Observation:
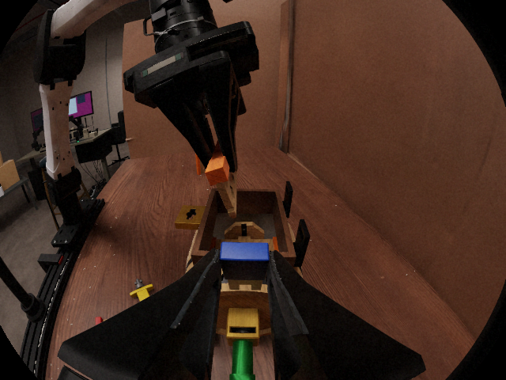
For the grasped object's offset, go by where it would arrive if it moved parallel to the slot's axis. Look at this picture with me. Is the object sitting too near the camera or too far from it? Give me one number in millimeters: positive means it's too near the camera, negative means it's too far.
-10 mm
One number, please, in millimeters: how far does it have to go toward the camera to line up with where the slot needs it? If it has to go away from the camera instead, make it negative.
+10 mm
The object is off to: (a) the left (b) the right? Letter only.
b
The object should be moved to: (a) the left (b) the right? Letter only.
a
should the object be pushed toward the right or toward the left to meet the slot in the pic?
toward the left
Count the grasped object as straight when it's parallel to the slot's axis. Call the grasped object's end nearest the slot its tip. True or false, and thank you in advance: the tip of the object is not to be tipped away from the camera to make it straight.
True
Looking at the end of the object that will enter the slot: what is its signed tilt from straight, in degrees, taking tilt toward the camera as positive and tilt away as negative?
-13°
